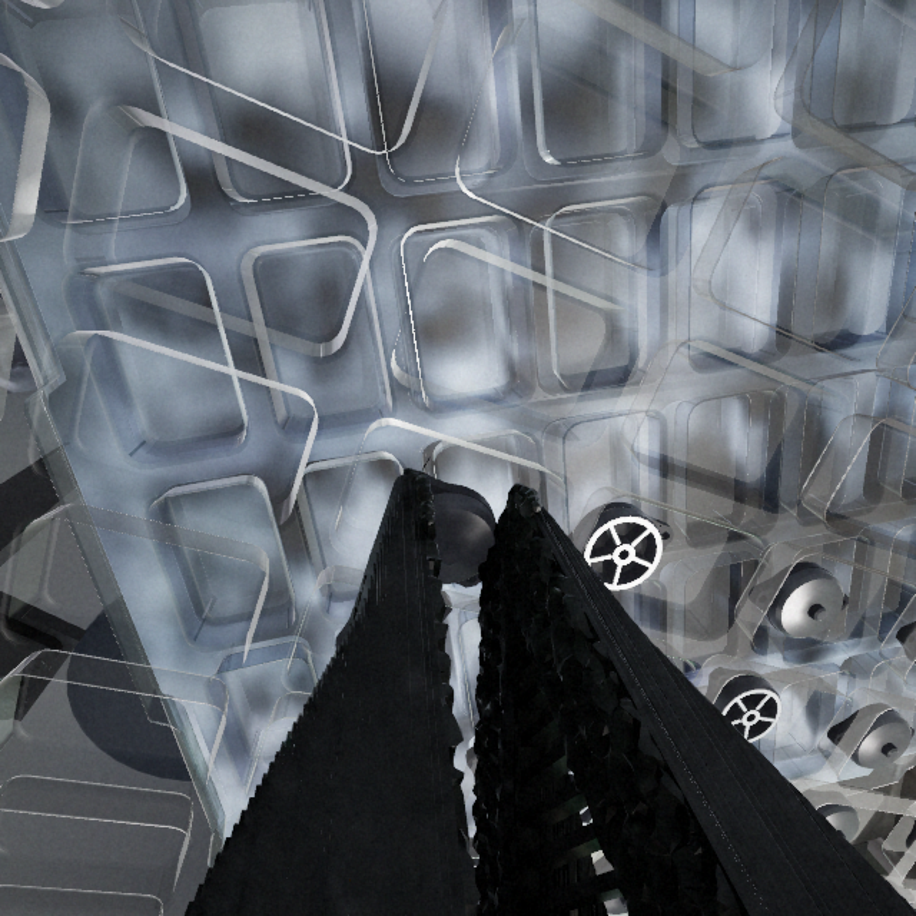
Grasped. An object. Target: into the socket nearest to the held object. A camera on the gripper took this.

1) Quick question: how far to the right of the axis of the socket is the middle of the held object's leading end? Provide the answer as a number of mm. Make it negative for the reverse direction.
-3
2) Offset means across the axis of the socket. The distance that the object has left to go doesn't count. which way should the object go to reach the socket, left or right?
right
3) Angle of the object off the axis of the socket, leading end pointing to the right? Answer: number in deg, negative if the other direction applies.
5
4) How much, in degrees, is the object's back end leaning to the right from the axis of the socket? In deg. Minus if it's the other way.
-5
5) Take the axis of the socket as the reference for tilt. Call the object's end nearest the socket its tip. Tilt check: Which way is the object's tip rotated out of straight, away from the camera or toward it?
The tip is rotated 9° toward the camera.
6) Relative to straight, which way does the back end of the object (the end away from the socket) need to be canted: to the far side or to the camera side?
Camera side
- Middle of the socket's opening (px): x=454, y=514
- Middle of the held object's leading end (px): x=443, y=527
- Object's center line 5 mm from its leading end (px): x=446, y=544
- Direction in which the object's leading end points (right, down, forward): [-0.14, -0.49, 0.86]
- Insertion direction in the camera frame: [-0.17, -0.33, 0.93]
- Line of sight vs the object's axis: 37°
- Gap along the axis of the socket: 5 mm
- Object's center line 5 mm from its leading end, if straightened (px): x=447, y=540
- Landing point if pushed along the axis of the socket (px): x=439, y=517
